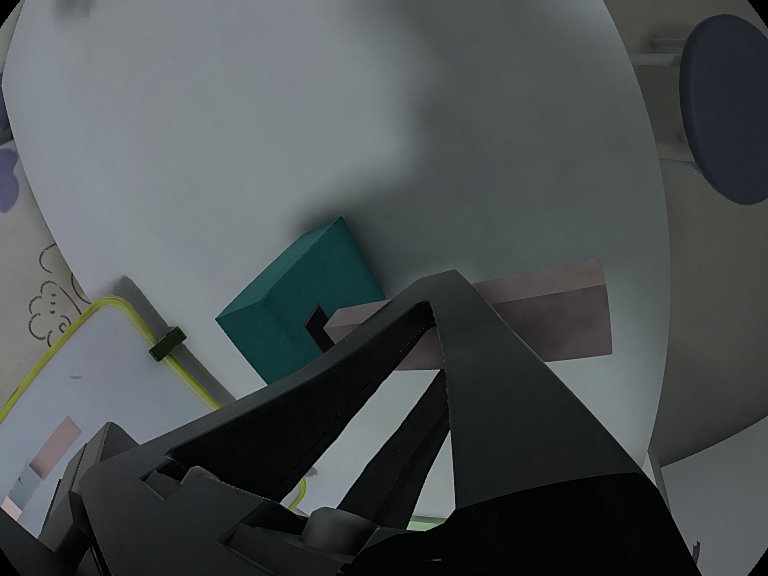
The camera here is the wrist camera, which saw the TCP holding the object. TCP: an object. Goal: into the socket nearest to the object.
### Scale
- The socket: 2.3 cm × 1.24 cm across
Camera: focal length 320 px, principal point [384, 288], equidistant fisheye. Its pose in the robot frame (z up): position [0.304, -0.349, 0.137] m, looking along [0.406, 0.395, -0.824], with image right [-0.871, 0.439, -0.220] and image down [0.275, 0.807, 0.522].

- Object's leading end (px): [346, 340]
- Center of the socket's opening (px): [329, 340]
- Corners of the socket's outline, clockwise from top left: [319, 305], [349, 351], [339, 374], [305, 326]
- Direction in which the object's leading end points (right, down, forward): [-0.78, 0.17, 0.61]
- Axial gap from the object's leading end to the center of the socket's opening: 12.1 mm
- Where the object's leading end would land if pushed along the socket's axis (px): [318, 347]
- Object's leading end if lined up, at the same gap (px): [357, 333]
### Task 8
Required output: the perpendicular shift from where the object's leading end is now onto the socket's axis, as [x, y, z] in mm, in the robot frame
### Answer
[0.0, 2.7, -7.0]
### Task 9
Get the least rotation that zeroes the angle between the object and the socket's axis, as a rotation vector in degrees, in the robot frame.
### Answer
[0, -14, -2]
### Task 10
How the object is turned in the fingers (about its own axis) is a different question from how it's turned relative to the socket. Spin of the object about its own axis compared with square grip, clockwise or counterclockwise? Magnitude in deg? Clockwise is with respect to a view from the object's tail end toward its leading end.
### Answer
Counterclockwise, 1 degree
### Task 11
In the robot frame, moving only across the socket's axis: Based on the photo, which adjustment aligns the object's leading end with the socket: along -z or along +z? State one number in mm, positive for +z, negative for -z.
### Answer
-7.0
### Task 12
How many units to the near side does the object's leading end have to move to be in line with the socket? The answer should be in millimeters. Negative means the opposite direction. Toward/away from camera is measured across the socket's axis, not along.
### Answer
-7.3
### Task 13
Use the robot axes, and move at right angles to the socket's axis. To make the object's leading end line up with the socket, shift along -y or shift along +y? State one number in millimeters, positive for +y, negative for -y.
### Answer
2.7
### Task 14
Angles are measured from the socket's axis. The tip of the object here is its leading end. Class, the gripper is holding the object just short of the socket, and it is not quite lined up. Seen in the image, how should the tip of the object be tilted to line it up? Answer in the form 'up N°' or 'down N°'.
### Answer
down 6°
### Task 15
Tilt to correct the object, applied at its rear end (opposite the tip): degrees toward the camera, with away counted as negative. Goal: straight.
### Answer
-13°
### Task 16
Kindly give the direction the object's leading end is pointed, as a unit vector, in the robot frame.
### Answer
[0.97, 0.04, -0.24]
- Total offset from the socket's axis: 7.5 mm
